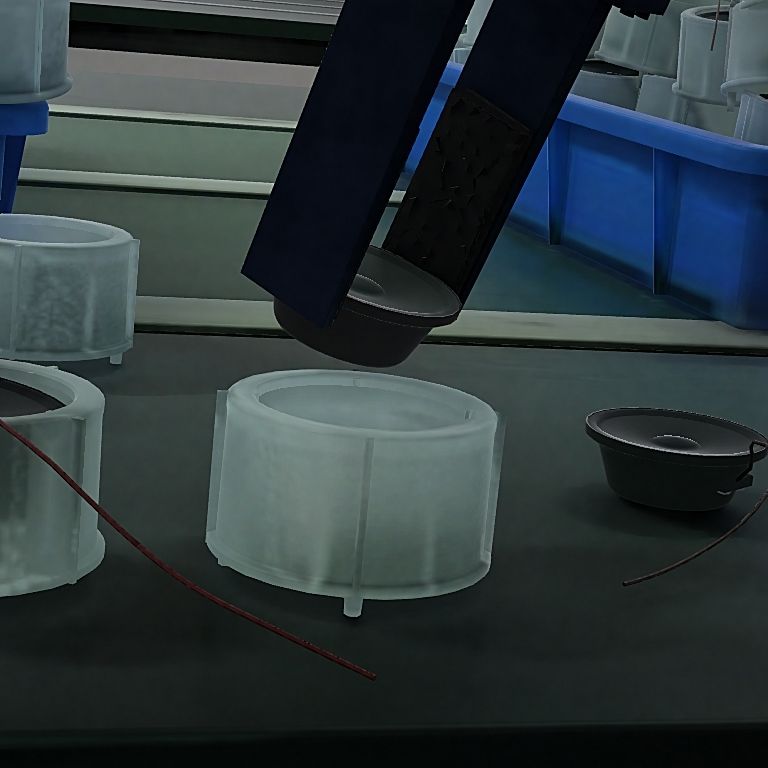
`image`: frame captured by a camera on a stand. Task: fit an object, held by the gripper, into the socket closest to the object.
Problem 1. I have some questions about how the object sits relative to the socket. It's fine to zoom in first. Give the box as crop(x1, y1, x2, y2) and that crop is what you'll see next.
crop(160, 220, 580, 640)
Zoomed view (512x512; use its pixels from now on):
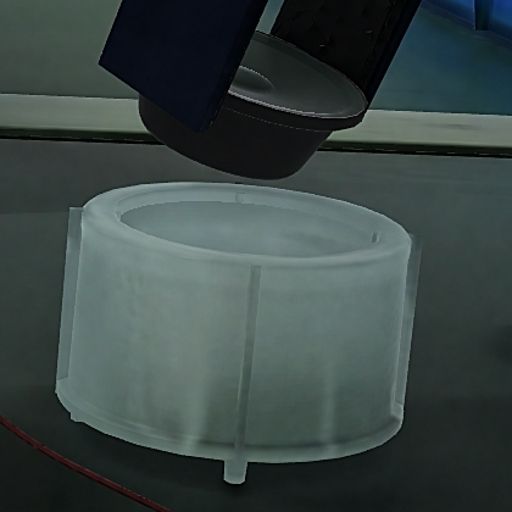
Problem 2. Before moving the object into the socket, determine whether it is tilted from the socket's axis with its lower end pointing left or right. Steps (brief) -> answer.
Lower end at [215, 147]
10 mm back along its center line: [232, 104]
If it were straight, that would be at [220, 99]
The difference has a component of 12.4 px right
At about 4.94 px/mm, that's 12.4 / 4.94 = 2.5 mm
Its top leans asin(2.5 / 10) = 14° that way, so its lower end points left
So: Left
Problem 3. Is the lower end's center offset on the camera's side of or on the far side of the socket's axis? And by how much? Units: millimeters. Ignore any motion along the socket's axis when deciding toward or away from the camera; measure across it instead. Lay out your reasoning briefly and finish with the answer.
Lower end at [215, 147], socket at [247, 220]
Gap along the axis ≈ 6.0 mm
Pushed straight in, it lands at [213, 176]
Its miss has a component of 40.3 px away from the camera
Scale that way ≈ 1.14 px/mm
Offset = 40.3 / 1.14 = 35.4 mm
So: 35.4 mm to the far side
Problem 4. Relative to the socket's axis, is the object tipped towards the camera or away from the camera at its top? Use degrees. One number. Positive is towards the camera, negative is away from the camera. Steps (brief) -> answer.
If it were straight, the object would be seen about 78° from end-on
It's seen about 72° from end-on
Its top leans 78 - 72 = 6° towards the camera, so its lower end points away from the camera
So: 6
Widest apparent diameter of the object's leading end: 163 px
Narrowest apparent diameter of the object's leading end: 51 px
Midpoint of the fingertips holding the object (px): [238, 85]
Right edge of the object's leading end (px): [292, 174]
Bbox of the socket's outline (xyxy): [117, 189, 376, 255]
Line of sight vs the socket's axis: 76 degrees
